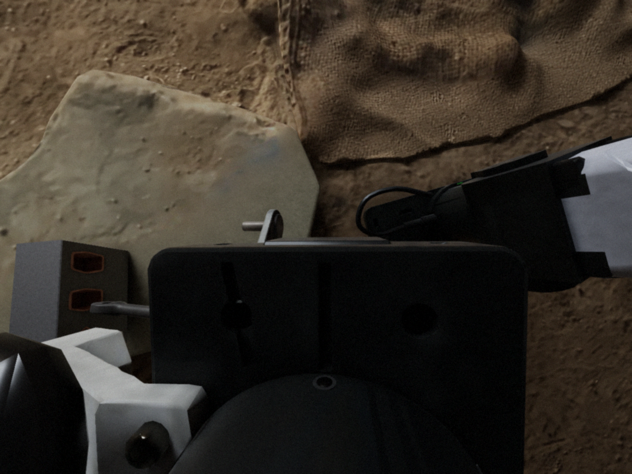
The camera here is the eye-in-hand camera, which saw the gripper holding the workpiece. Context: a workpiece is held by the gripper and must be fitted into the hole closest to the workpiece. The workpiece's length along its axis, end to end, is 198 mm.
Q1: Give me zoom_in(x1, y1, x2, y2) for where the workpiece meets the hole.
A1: zoom_in(40, 240, 190, 390)
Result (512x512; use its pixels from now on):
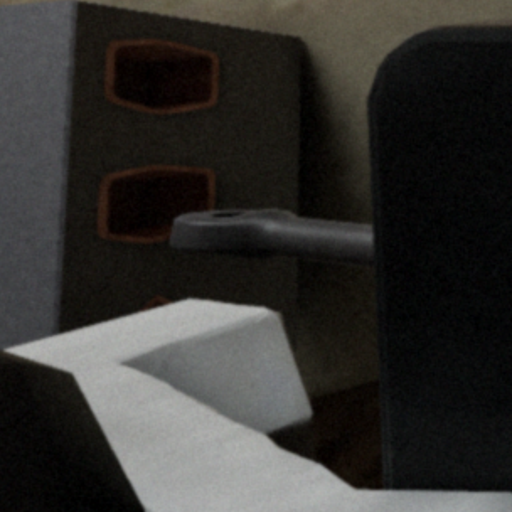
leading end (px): [195, 227]
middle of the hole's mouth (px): [161, 203]
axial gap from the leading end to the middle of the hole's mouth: 10.6 mm
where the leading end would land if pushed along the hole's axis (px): [136, 233]
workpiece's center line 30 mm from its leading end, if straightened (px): [356, 209]

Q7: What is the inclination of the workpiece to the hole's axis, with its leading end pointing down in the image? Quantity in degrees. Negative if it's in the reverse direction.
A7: -8

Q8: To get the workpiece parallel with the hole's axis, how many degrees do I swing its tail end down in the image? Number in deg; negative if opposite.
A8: -8

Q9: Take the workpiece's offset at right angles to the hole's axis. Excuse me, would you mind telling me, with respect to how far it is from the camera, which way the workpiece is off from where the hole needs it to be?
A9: Too near the camera

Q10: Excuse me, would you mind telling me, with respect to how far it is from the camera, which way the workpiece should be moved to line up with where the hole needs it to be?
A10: Farther from the camera

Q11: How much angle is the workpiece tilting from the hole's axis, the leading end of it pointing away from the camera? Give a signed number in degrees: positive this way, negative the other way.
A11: 13

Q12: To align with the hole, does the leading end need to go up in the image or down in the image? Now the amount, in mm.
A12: up, 5.4 mm

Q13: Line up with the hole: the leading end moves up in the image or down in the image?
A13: up
